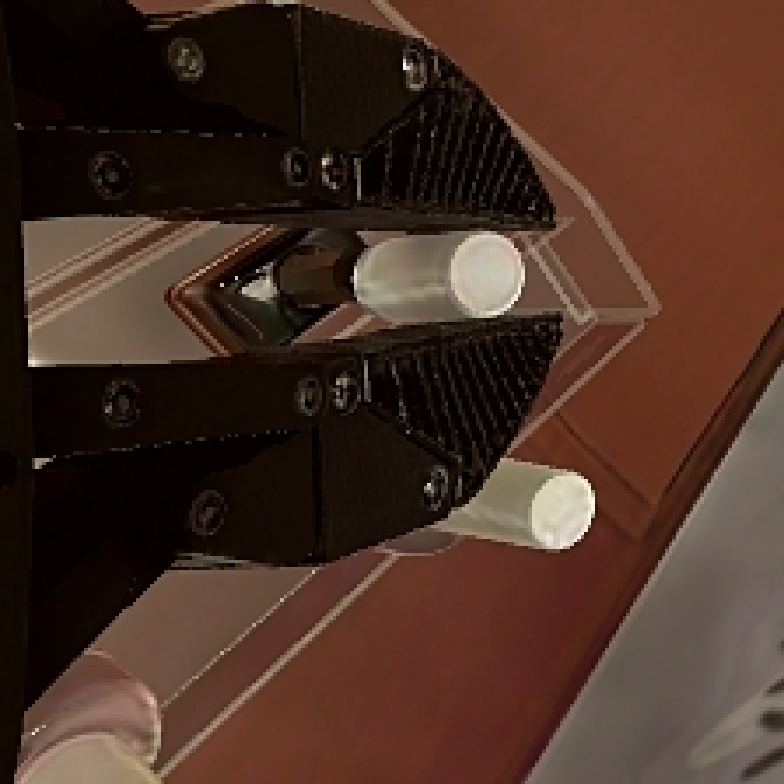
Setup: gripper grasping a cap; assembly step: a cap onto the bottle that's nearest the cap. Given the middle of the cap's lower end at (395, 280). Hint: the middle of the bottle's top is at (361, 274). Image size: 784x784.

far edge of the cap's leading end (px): (434, 276)
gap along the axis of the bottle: 22.8 mm
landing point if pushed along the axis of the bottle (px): (344, 284)
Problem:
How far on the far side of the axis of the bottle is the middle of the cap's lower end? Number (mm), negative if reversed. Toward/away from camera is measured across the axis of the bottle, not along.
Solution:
-3.5
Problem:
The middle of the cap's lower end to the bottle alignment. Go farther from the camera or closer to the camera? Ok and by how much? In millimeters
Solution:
farther, 3.5 mm
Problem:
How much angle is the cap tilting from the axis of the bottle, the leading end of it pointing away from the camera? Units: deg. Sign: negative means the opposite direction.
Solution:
-5
